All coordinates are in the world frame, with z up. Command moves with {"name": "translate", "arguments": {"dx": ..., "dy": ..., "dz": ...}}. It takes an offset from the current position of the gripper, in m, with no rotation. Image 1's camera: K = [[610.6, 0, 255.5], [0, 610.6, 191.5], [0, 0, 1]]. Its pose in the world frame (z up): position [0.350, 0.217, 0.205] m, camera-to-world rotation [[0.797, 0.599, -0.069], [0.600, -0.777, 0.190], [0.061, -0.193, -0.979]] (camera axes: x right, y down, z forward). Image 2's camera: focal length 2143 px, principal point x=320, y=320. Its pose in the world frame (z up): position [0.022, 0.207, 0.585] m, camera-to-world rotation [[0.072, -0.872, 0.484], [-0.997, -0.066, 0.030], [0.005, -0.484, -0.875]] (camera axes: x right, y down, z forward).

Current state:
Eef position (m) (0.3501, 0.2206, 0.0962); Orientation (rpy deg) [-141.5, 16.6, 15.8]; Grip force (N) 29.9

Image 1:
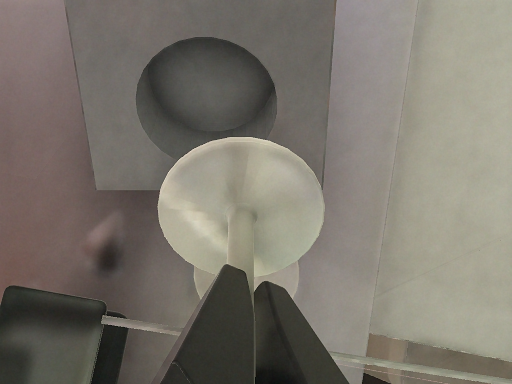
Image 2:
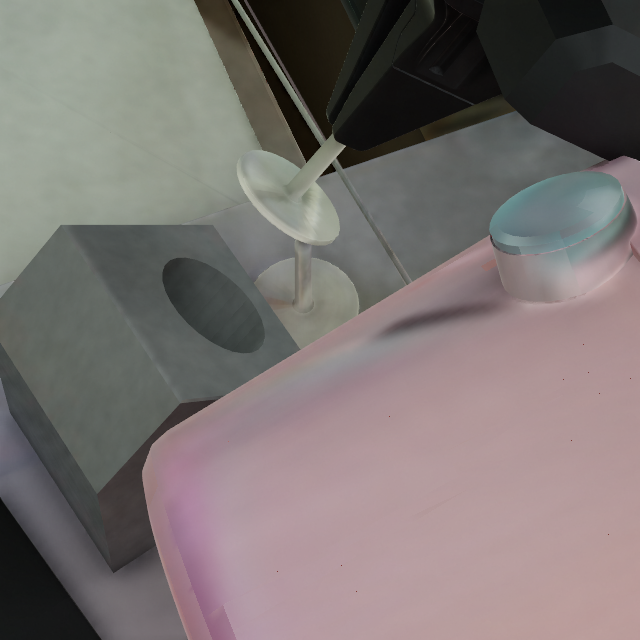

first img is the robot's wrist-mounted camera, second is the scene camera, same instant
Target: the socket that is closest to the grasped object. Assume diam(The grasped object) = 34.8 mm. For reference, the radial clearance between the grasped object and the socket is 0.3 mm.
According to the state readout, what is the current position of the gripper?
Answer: (0.3501, 0.2206, 0.0962)
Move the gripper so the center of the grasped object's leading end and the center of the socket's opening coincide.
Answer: {"name": "translate", "arguments": {"dx": -0.0242, "dy": 0.0186, "dz": -0.0193}}
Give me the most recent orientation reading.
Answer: [-141.5, 16.6, 15.8]
